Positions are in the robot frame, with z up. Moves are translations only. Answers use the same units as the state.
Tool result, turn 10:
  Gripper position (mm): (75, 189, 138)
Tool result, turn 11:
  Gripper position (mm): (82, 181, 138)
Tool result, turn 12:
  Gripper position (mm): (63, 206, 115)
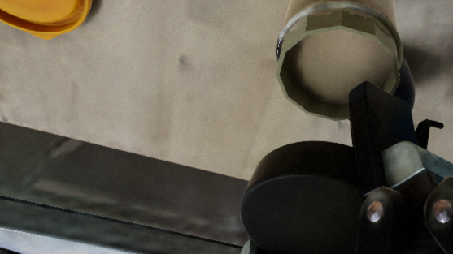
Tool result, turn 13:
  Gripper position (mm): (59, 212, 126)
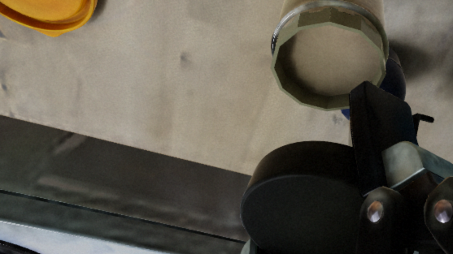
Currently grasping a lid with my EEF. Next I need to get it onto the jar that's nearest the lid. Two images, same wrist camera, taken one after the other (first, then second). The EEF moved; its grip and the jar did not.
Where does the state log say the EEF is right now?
(59, 212, 126)
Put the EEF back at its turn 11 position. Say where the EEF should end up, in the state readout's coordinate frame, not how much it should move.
(82, 181, 138)
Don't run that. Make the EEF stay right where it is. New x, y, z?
(59, 212, 126)
